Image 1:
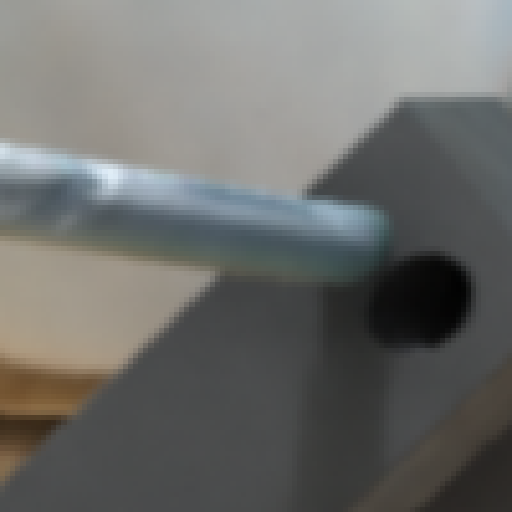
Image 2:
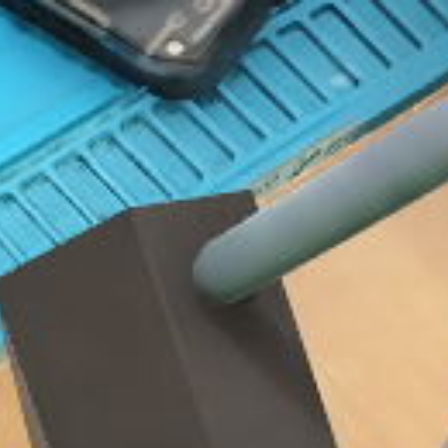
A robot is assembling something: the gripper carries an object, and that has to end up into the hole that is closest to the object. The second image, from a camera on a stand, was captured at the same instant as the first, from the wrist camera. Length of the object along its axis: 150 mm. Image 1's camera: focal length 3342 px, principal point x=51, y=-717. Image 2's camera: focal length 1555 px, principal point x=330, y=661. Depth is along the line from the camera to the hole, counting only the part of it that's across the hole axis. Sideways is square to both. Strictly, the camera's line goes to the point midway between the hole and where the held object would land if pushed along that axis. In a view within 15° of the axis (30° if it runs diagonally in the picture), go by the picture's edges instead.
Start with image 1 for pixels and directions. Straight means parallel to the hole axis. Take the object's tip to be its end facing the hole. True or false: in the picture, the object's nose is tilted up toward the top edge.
False
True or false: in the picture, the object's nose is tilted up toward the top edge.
False
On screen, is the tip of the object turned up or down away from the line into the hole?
down
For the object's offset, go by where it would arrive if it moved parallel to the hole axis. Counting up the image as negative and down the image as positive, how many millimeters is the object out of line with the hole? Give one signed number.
-4.2 mm
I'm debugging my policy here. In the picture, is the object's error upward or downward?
Upward
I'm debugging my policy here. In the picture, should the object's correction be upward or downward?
Downward
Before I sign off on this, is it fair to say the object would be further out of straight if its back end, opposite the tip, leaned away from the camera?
No
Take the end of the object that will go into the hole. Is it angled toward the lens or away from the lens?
Away from the lens
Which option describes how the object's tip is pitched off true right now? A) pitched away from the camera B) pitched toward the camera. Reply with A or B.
A
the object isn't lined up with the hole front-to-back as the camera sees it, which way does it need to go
forward, toward the camera
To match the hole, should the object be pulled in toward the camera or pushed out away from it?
Pulled in
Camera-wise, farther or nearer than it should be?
Farther
